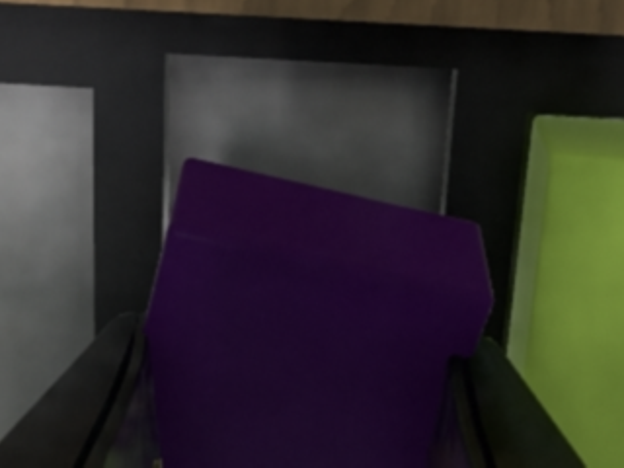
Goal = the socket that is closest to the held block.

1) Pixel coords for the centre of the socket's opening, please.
(304, 195)

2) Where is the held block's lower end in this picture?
(298, 304)

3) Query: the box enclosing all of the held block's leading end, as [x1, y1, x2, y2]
[129, 152, 481, 439]

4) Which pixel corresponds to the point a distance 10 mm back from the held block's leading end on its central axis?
(294, 381)

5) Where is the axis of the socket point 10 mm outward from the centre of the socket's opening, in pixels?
(300, 240)

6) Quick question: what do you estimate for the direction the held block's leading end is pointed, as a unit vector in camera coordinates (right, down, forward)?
[0.04, -0.41, 0.91]

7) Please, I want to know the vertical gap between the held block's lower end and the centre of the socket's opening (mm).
14 mm

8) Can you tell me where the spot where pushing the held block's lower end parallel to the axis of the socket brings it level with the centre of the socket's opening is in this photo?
(302, 234)

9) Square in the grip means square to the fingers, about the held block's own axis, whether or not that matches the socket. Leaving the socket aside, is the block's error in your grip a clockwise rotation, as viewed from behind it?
Yes

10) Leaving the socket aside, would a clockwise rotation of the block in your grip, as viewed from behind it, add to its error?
Yes

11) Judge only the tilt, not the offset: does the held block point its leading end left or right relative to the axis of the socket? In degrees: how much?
Left, 1 degree

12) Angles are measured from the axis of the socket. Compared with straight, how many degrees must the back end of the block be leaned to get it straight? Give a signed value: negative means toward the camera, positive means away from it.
-8°

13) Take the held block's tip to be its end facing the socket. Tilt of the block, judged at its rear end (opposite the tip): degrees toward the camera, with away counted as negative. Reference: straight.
-8°

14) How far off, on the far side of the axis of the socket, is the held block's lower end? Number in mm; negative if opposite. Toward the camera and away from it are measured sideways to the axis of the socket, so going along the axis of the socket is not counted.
+5

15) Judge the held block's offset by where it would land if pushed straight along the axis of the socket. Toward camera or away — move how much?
5 mm toward the camera.

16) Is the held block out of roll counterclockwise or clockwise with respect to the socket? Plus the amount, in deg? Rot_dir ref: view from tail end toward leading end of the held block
Clockwise, 12 degrees

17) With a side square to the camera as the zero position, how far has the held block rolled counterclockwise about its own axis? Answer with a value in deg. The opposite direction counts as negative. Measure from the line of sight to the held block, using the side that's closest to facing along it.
-12
